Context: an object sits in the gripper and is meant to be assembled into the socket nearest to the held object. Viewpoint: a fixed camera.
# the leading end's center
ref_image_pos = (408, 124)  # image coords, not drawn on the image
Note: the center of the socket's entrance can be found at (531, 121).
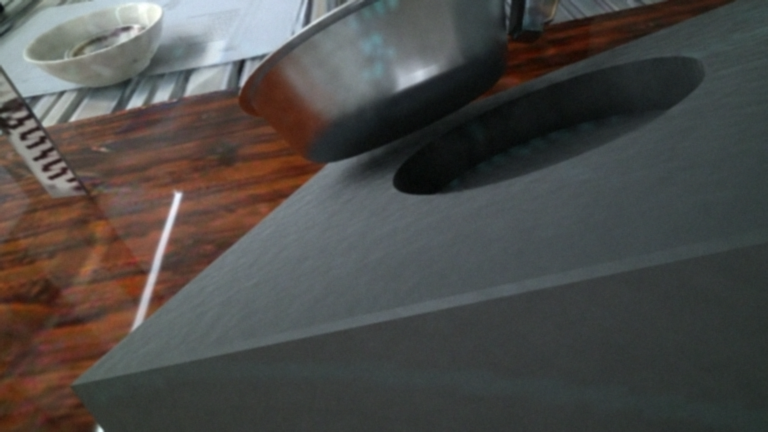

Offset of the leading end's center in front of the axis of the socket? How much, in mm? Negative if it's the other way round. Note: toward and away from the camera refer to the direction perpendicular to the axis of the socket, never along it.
-18.8
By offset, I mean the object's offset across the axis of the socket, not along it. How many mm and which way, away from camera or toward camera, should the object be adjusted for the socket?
18.8 mm toward the camera.
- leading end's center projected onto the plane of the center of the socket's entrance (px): (420, 150)
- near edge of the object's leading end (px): (390, 115)
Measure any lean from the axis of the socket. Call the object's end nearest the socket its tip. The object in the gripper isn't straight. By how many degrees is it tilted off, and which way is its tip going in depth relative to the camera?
15°, tip toward the camera
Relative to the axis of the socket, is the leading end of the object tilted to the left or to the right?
right
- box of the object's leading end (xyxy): [313, 75, 506, 167]
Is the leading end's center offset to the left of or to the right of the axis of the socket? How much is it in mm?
27.4 mm left
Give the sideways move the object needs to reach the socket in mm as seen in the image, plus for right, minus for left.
+27.4 mm
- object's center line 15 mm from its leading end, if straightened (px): (385, 71)
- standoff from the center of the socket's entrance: 7.6 mm
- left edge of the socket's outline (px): (392, 179)
